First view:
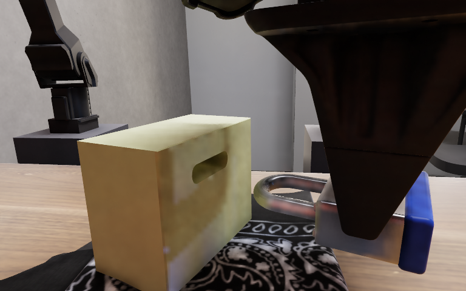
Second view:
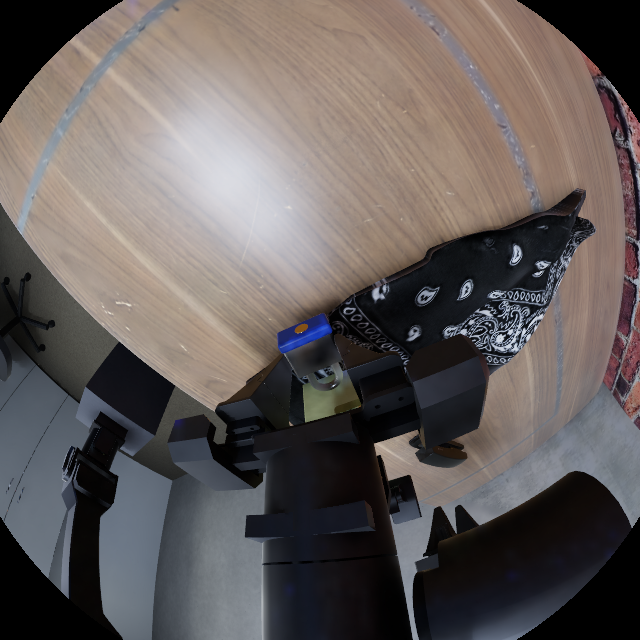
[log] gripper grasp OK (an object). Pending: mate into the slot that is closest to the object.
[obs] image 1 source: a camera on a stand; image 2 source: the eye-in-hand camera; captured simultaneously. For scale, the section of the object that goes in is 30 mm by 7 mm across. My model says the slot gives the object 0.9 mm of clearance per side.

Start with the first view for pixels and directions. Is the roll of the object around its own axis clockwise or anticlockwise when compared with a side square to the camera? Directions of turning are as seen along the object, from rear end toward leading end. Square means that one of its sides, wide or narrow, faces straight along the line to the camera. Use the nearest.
anticlockwise
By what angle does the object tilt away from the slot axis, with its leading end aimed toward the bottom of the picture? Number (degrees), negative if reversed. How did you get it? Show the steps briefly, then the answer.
Leading end at (256, 186)
50 mm back along its center line: (368, 207)
If it were straight, that would be at (368, 205)
The difference has a component of 2.0 px toward the bottom of the picture
At about 2.47 px/mm, that's 2.0 / 2.47 = 0.8 mm
Its rear end leans asin(0.8 / 50) = 1° that way, so its leading end points toward the top of the picture
So: -1
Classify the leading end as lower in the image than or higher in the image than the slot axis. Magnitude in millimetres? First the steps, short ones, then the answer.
Leading end at (256, 186), slot at (211, 166)
Gap along the axis ≈ 18.5 mm
Pushed straight in, it lands at (222, 180)
Its miss has a component of 12.5 px toward the bottom of the picture
Scale that way ≈ 2.04 px/mm
Offset = 12.5 / 2.04 = 6.1 mm
So: 6.1 mm lower
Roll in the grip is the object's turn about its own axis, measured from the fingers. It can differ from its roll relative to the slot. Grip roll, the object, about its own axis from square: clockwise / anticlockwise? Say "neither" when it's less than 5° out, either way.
anticlockwise
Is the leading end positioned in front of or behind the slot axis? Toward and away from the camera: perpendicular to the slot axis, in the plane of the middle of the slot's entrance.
behind
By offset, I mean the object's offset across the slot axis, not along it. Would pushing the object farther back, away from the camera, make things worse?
Yes
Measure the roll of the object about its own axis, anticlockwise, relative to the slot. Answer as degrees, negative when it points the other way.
6
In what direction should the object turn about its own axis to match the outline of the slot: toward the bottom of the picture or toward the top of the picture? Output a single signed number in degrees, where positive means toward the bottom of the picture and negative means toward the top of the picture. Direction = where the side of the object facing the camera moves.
-6
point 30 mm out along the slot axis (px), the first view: (271, 174)
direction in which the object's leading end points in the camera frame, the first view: [-0.88, -0.11, 0.47]
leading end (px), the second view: (331, 388)
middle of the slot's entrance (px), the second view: (350, 405)
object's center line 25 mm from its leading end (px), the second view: (322, 370)
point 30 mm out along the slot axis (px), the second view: (340, 385)
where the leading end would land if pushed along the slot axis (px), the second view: (338, 400)
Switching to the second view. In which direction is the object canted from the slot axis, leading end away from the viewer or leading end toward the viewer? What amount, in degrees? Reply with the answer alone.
0°
